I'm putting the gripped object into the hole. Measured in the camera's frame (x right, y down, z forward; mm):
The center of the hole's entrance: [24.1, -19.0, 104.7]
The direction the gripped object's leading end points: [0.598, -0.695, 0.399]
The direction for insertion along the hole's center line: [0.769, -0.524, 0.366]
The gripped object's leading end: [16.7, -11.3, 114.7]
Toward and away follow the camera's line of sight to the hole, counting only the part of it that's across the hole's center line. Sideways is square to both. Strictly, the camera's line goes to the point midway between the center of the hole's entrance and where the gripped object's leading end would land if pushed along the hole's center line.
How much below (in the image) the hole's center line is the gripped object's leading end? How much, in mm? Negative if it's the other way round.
2.3
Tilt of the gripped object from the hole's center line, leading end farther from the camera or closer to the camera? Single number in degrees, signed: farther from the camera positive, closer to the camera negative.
3
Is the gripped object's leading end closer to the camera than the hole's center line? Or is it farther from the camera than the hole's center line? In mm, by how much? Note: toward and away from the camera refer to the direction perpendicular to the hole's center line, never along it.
Farther, 13.1 mm
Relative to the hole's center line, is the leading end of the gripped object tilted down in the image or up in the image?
Up
